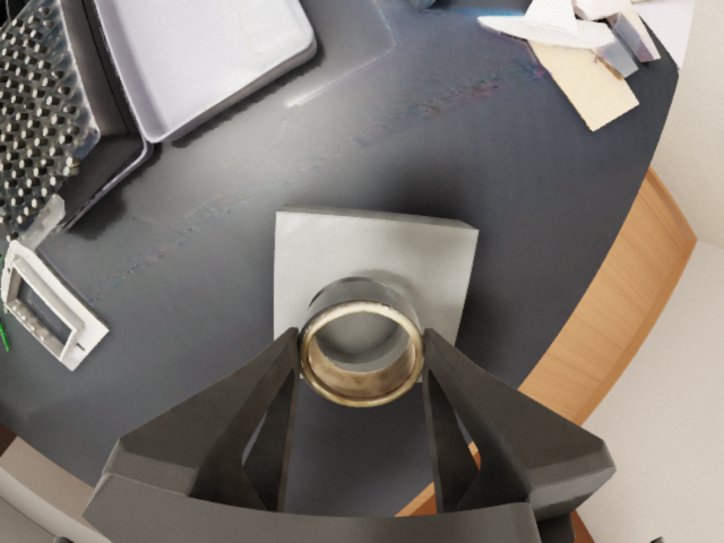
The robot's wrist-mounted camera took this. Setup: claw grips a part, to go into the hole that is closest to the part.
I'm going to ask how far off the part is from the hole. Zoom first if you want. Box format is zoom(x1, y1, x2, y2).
zoom(230, 180, 510, 460)
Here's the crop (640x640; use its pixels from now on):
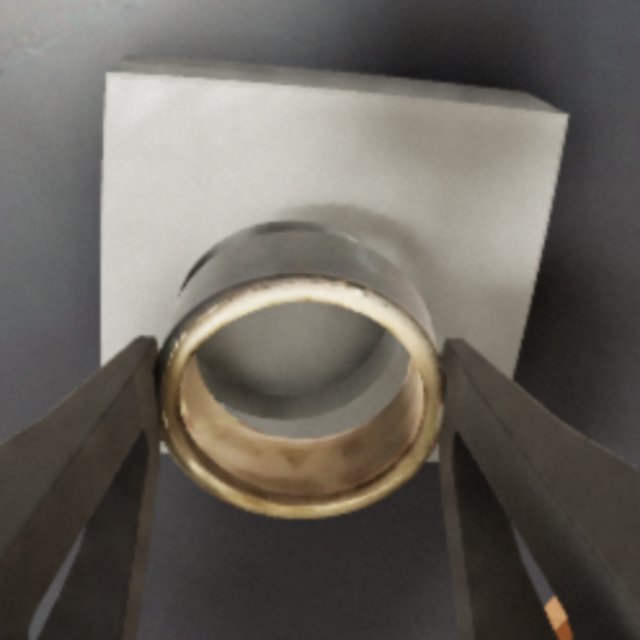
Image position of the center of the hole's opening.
(288, 326)
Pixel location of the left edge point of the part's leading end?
(170, 367)
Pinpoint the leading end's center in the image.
(301, 354)
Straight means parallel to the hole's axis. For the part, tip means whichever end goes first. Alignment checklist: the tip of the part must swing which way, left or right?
left
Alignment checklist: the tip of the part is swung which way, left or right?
right
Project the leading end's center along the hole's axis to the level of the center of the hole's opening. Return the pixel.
(289, 284)
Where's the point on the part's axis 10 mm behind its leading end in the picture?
(301, 385)
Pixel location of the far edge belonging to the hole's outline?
(303, 419)
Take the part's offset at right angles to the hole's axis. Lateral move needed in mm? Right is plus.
-1.5 mm
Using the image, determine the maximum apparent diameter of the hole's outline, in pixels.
226
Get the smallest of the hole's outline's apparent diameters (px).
198
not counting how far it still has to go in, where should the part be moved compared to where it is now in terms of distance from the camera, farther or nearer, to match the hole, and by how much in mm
farther, 9.5 mm
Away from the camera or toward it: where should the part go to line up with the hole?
Away from it
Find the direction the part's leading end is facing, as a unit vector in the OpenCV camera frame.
[0.00, -0.33, 0.94]
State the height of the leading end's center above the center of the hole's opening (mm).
28.7
